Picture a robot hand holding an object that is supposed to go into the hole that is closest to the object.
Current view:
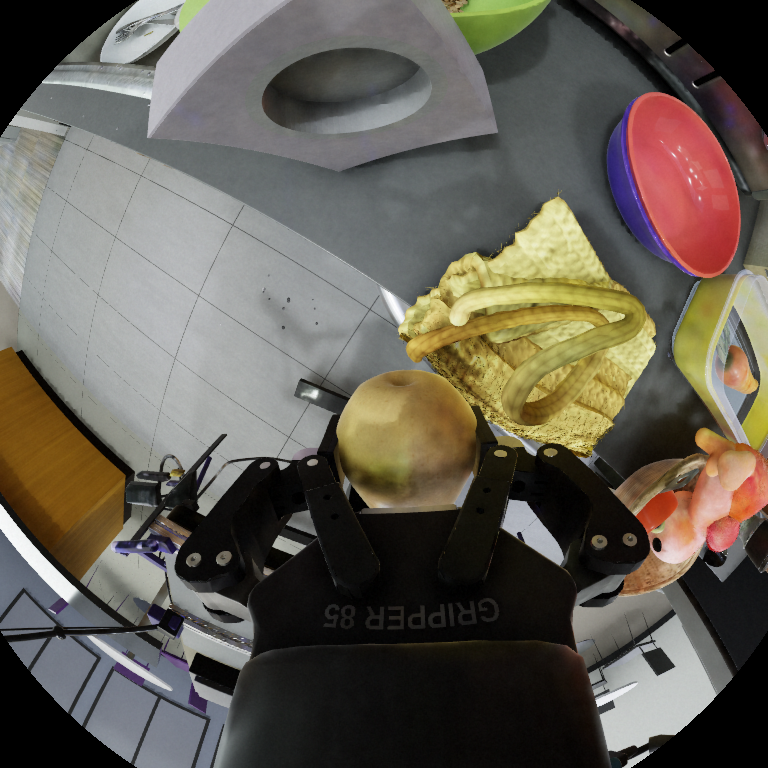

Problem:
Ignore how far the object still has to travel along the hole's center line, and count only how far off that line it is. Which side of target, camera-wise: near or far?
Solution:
Far.

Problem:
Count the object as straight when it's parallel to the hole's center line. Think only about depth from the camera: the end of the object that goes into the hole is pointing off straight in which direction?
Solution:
Toward the camera

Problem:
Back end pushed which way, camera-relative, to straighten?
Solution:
Toward the camera.

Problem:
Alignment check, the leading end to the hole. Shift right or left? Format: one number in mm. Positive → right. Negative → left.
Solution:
-8.2

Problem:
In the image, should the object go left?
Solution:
Yes
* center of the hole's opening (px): [347, 98]
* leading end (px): [400, 378]
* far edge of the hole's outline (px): [353, 132]
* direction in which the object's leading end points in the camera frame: [-0.11, -0.93, -0.35]
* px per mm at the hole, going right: 2.6

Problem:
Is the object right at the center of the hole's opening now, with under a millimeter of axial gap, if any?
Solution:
no
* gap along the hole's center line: 119.5 mm
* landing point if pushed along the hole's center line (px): [369, 111]
